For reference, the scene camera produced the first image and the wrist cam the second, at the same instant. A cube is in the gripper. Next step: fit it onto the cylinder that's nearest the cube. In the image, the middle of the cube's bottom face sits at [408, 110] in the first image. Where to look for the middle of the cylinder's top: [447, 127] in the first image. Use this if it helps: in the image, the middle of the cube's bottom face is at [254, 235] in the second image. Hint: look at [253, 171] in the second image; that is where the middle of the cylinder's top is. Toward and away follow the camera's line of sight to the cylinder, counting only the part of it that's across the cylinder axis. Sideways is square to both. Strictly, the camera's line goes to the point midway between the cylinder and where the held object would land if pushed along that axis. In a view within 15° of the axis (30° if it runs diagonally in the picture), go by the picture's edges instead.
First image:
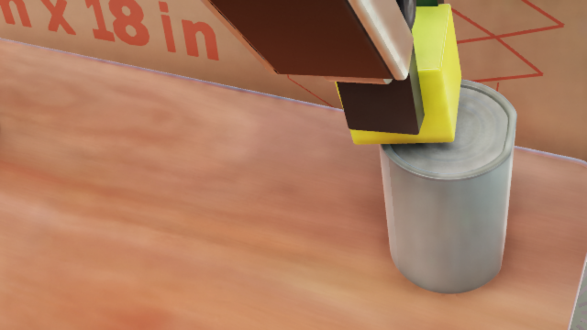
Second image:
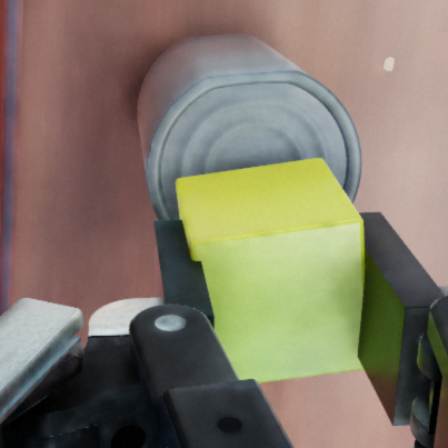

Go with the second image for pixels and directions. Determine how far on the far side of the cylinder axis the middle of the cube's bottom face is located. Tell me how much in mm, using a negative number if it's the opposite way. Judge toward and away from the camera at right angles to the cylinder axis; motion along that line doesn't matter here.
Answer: 10.6

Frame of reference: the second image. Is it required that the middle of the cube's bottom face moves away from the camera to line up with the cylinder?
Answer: no

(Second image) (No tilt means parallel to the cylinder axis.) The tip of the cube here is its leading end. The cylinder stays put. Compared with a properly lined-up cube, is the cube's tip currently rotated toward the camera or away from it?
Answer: The tip is rotated 6.6° toward the camera.

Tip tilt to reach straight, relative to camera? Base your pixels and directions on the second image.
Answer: 6.6° away from the camera.

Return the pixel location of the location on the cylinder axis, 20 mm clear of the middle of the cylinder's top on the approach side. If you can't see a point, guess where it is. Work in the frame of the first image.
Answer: [447, 79]

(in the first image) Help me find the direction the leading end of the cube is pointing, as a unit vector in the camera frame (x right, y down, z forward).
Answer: [0.27, 0.66, 0.70]

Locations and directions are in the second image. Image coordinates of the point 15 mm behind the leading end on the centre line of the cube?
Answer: [267, 271]

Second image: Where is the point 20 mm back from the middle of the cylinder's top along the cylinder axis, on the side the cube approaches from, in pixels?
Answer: [270, 199]

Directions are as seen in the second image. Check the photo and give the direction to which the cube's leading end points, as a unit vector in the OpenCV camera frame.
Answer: [0.00, -0.43, 0.90]

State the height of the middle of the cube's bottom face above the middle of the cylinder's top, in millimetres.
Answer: 4.8

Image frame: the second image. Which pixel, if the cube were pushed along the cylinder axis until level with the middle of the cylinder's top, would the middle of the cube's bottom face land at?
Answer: [250, 227]

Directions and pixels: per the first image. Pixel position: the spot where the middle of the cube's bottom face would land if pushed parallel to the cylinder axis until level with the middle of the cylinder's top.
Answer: [409, 121]

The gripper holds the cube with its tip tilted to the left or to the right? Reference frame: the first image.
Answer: The tip is tilted to the right.

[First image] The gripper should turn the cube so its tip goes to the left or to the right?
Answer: So the tip goes to the left.
